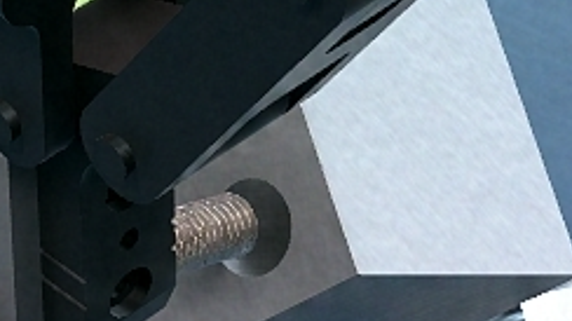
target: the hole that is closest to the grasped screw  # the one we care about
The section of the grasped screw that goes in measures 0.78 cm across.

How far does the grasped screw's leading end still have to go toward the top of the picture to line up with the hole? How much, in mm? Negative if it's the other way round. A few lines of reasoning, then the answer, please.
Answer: Leading end at (238, 222), hole at (251, 227)
Gap along the axis ≈ 2.0 mm
Pushed straight in, it lands at (248, 222)
Its miss has a component of 5.0 px toward the top of the picture
Scale that way ≈ 8.27 px/mm
Offset = 5.0 / 8.27 = 0.6 mm
=> -0.6
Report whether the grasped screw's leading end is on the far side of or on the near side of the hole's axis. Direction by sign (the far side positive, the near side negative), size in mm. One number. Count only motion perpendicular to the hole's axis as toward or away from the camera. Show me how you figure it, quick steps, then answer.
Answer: Leading end at (238, 222), hole at (251, 227)
Gap along the axis ≈ 2.0 mm
Pushed straight in, it lands at (248, 222)
Its miss has a component of 2.9 px to the far side
Scale that way ≈ 6.7 px/mm
Offset = 2.9 / 6.7 = 0.4 mm
=> 0.4
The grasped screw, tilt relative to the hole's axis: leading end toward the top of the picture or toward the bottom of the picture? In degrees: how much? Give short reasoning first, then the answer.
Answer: Leading end at (238, 222)
10 mm back along its center line: (181, 239)
If it were straight, that would be at (189, 221)
The difference has a component of 17.2 px toward the bottom of the picture
At about 8.41 px/mm, that's 17.2 / 8.41 = 2.0 mm
Its back end leans asin(2.0 / 10) = 12° that way, so its leading end points toward the top of the picture
=> 12° up
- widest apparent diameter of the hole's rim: 99 px
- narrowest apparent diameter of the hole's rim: 80 px
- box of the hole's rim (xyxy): [211, 178, 291, 277]
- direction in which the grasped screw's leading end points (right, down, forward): [0.66, -0.19, 0.72]
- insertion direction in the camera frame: [0.57, 0.02, 0.82]
